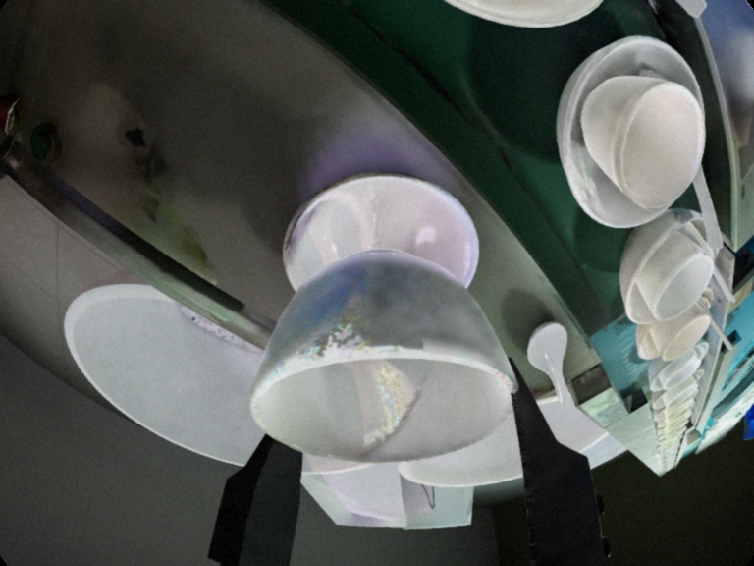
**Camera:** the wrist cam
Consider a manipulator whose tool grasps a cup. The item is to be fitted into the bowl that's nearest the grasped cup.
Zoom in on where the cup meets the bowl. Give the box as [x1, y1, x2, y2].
[110, 40, 570, 500]
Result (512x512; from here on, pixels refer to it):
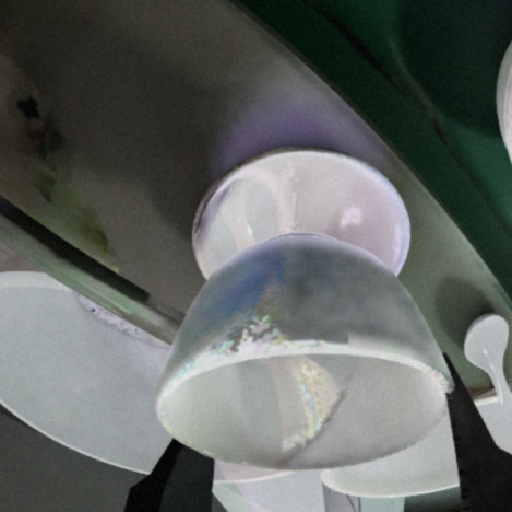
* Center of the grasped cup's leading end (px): [300, 283]
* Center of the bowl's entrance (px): [302, 252]
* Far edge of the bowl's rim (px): [304, 321]
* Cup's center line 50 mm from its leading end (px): [306, 432]
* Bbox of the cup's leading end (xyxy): [235, 230, 365, 324]
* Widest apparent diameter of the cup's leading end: 130 px
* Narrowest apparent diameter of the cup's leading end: 94 px
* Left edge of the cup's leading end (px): [235, 286]
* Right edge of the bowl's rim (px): [404, 248]
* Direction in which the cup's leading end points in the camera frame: [-0.02, -0.67, 0.74]
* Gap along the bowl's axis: 28 mm
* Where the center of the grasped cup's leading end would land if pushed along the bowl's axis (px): [298, 233]
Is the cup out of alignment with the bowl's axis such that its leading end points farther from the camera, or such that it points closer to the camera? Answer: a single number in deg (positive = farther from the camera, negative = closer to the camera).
-1
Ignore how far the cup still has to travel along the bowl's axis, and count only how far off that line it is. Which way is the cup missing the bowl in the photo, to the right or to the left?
It's missing it to the left.
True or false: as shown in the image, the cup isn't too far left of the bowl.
False
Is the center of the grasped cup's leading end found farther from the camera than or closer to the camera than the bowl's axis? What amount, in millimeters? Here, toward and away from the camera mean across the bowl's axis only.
Closer, 9 mm
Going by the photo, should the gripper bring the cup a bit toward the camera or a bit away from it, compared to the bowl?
A bit away from the camera, 9 mm.
